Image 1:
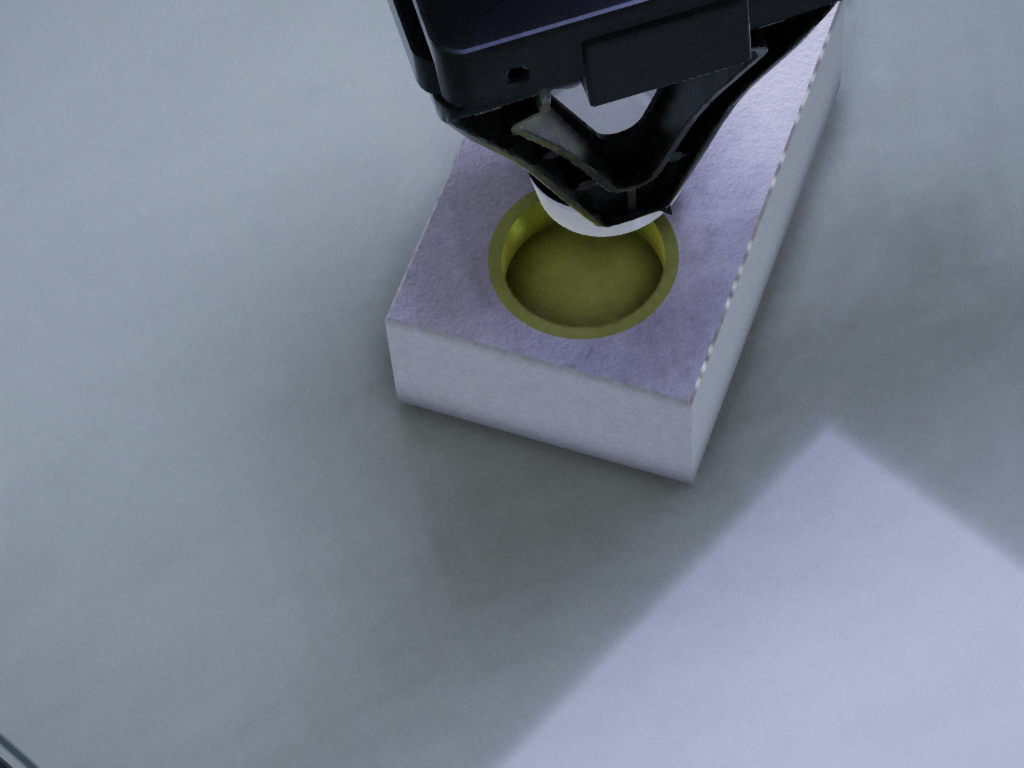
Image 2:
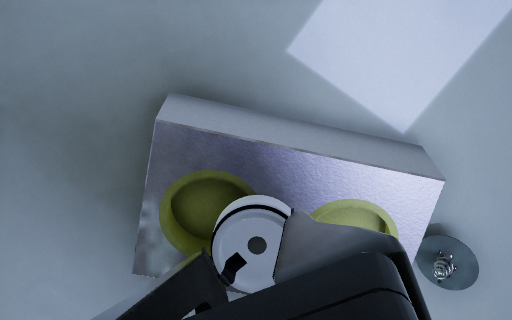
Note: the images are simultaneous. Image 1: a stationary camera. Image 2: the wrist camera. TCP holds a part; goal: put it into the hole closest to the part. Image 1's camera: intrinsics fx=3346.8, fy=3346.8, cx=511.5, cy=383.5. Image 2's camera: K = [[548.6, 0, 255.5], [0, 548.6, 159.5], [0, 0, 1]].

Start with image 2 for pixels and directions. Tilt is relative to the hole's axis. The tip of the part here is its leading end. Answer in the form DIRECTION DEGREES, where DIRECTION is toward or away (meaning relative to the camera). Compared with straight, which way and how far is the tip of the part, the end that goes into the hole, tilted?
away 10
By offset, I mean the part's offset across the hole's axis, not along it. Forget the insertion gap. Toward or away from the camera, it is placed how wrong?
Too far away from the camera
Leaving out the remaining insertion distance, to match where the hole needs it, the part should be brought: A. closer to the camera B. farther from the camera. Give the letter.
A
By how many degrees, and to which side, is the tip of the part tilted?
3° to the right
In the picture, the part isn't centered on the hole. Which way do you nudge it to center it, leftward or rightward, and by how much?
Leftward, 14.9 mm
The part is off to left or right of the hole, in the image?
Right
